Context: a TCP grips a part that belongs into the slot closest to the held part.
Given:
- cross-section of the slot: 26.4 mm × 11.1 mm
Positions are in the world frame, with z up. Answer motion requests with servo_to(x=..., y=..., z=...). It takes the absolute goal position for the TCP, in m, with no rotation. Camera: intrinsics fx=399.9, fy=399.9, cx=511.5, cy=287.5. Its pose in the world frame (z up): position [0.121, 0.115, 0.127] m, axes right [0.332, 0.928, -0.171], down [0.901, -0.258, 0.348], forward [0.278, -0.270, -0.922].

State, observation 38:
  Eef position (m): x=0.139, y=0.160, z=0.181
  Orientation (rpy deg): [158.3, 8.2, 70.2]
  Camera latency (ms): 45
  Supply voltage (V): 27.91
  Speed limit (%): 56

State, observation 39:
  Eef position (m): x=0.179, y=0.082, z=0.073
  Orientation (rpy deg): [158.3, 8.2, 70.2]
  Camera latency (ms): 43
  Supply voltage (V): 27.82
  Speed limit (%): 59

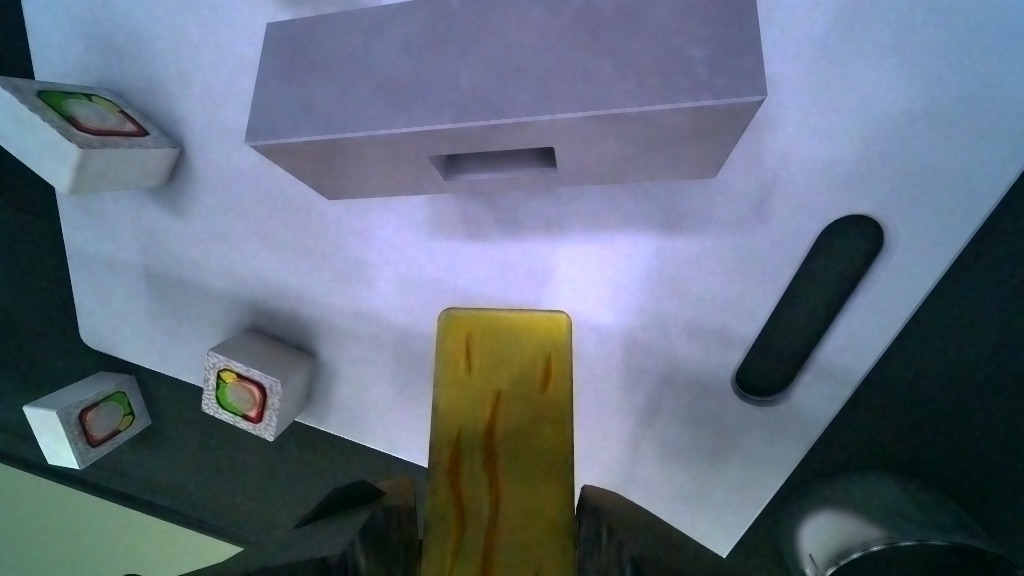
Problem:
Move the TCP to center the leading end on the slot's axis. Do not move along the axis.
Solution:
servo_to(x=0.177, y=0.080, z=0.075)
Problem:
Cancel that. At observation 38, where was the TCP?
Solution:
x=0.139, y=0.160, z=0.181
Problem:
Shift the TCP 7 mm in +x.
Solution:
servo_to(x=0.186, y=0.082, z=0.073)
